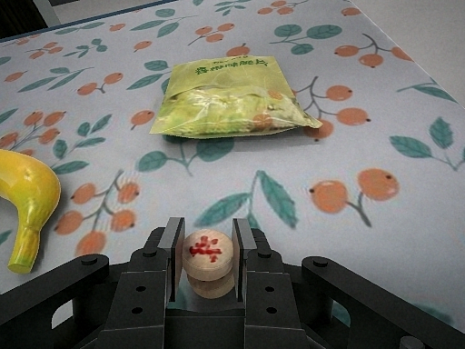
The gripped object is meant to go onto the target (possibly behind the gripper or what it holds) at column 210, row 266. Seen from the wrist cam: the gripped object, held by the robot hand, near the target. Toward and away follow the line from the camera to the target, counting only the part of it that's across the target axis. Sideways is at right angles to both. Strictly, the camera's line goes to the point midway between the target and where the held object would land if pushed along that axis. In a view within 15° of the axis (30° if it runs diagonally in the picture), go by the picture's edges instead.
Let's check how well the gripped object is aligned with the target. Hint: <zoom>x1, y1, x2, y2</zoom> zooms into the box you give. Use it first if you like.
<zoom>160, 220, 270, 330</zoom>
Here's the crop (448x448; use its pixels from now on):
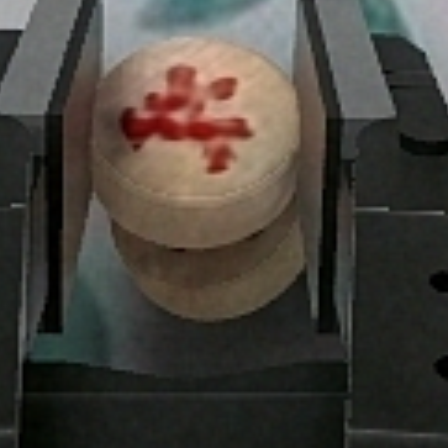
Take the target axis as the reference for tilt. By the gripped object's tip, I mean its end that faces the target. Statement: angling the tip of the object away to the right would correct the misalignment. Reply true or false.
true
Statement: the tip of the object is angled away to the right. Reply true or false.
false
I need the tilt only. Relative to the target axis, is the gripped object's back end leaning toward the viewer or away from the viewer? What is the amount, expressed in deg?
3° away
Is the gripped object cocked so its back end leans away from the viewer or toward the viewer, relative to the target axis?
Away
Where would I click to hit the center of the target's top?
(205, 190)
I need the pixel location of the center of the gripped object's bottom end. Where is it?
(195, 165)
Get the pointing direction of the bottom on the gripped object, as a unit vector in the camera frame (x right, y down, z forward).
[-0.06, 0.81, 0.58]
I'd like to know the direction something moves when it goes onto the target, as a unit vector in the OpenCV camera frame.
[0.19, 0.69, 0.69]
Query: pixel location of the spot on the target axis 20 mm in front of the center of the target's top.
(162, 99)
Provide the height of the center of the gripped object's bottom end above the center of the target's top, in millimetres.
6.2
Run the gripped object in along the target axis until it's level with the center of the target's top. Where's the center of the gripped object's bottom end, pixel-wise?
(207, 191)
